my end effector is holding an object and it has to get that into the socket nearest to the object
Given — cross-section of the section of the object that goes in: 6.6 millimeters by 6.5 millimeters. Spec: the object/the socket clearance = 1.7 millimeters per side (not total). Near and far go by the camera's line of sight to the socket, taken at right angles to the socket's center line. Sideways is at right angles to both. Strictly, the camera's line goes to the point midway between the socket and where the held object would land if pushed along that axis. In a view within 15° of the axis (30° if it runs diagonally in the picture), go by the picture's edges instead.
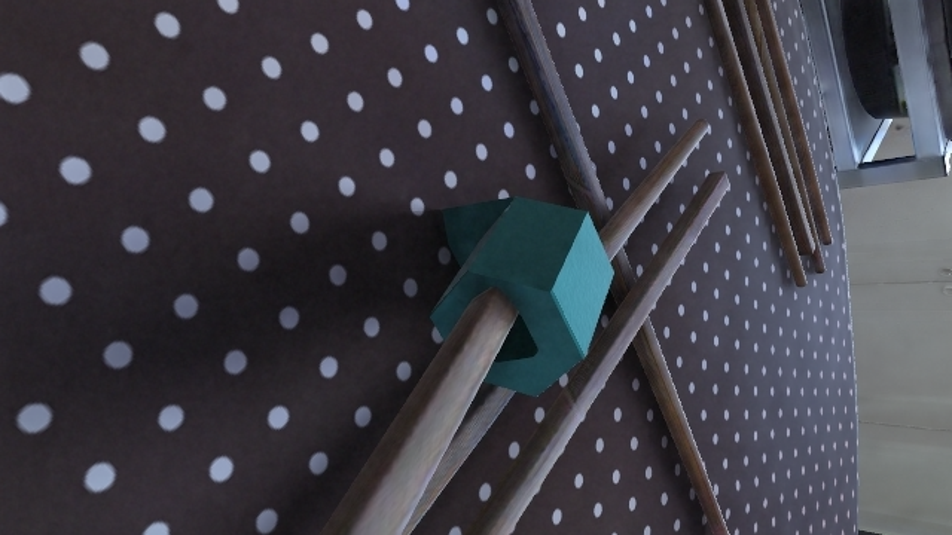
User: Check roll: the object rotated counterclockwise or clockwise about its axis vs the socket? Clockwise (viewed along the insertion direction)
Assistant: counterclockwise
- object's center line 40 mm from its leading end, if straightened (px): [384, 505]
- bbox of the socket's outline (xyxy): [466, 308, 542, 363]
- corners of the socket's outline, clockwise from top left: [466, 319], [517, 308], [542, 355], [491, 363]

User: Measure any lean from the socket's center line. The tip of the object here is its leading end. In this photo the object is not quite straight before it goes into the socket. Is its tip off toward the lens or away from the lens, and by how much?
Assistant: Away from the lens, 4°

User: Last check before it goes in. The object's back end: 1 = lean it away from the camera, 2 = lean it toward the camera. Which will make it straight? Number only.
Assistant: 1
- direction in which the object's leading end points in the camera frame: [0.33, -0.48, 0.81]
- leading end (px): [495, 305]
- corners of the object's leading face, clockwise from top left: [469, 299], [497, 282], [522, 312], [493, 328]
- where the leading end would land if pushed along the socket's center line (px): [496, 304]

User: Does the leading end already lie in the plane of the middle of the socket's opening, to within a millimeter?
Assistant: yes

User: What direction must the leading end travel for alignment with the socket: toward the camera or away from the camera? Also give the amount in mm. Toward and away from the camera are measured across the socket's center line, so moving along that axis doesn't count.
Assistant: away, 6 mm
